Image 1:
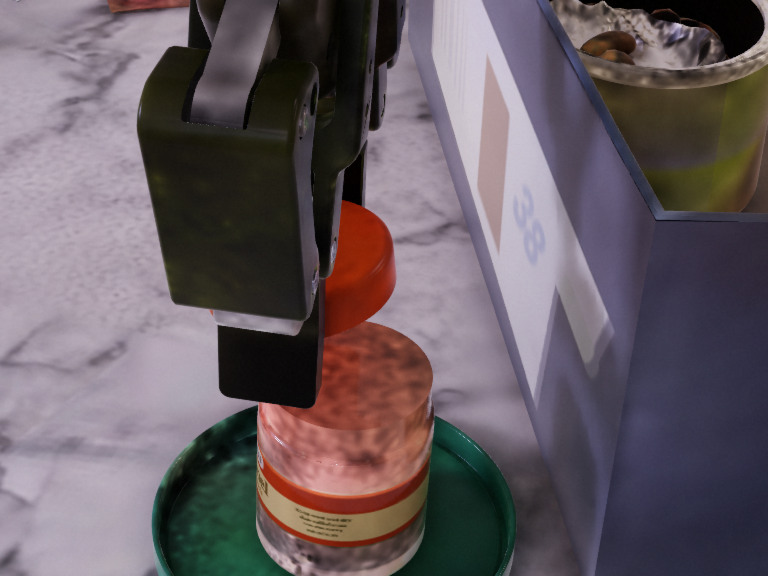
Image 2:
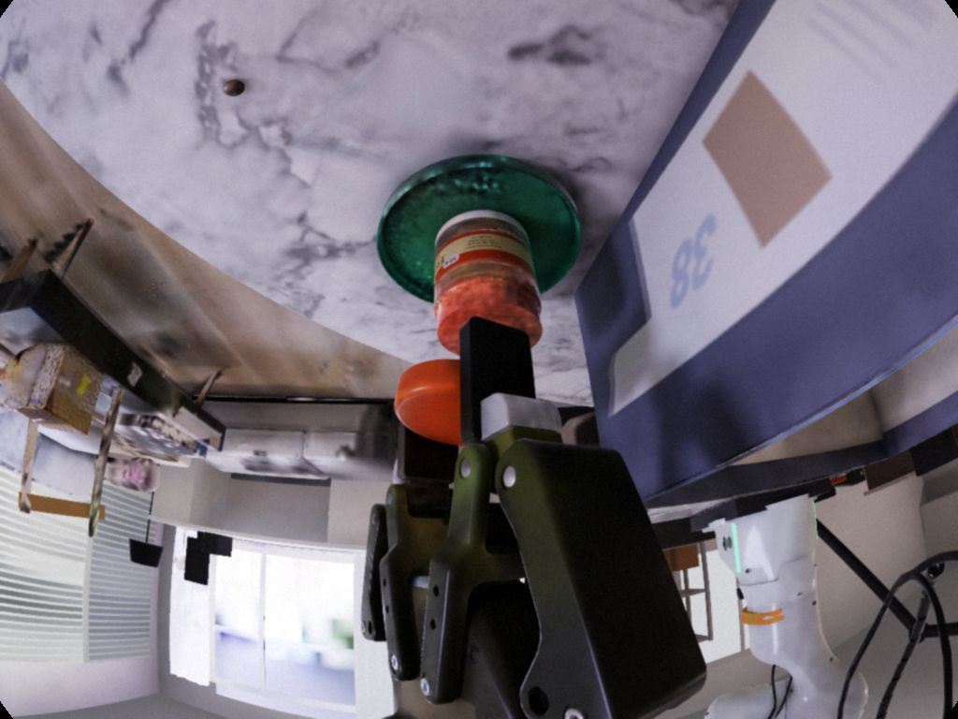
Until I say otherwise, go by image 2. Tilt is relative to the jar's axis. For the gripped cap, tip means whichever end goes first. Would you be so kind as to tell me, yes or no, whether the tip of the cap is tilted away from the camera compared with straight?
Yes
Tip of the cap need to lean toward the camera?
Yes
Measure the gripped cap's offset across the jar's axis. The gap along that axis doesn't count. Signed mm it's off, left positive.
11 mm
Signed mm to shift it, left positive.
-11 mm
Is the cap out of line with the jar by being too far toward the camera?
Yes
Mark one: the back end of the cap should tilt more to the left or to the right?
right
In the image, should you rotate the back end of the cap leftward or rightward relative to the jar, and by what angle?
Rightward, 7°
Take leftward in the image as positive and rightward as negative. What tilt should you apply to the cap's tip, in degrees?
7°
